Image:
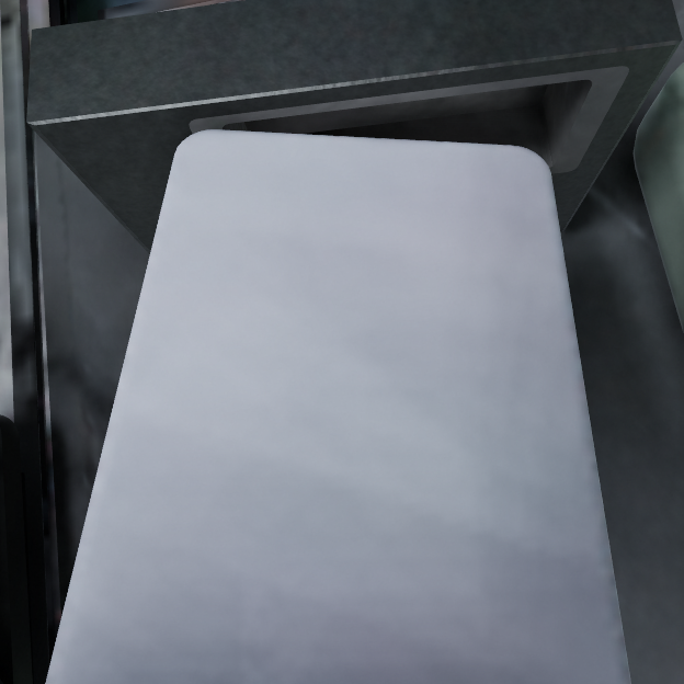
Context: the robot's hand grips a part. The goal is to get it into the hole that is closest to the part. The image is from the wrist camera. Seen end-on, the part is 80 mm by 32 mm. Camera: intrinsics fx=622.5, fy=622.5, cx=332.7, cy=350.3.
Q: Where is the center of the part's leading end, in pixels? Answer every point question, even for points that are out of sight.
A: [359, 186]
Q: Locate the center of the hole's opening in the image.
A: [402, 148]
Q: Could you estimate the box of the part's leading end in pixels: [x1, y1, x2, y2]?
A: [195, 124, 533, 237]
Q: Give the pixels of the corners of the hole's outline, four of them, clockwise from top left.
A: [219, 124], [595, 78], [552, 168], [254, 202]
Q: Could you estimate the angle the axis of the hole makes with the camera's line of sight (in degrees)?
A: 58 degrees
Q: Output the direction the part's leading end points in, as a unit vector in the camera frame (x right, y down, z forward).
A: [0.05, -0.87, 0.48]
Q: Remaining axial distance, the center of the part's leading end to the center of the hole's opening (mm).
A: 14.8 mm
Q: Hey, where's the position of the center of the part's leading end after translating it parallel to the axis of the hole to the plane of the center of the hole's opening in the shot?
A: [354, 131]
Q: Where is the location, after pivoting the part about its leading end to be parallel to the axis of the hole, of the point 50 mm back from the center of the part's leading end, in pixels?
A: [380, 391]
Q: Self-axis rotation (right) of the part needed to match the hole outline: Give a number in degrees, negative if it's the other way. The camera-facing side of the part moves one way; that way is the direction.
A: -6
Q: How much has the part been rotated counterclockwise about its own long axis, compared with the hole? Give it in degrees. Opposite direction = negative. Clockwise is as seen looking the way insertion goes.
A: -6
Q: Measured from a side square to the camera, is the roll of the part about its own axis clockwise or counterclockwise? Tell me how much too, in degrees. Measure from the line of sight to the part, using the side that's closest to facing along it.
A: Clockwise, 1 degree
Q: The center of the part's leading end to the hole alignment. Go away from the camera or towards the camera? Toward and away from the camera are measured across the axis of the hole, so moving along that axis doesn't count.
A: Away
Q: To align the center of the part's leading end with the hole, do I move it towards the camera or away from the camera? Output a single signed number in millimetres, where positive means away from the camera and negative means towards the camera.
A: 10.3
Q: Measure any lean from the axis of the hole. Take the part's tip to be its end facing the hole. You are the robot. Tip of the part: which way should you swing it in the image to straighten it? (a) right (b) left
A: b
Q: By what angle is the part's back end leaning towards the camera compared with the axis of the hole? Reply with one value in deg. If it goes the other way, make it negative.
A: 15
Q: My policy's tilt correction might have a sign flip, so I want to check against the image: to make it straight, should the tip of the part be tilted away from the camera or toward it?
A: The tip should be tilted toward the camera.
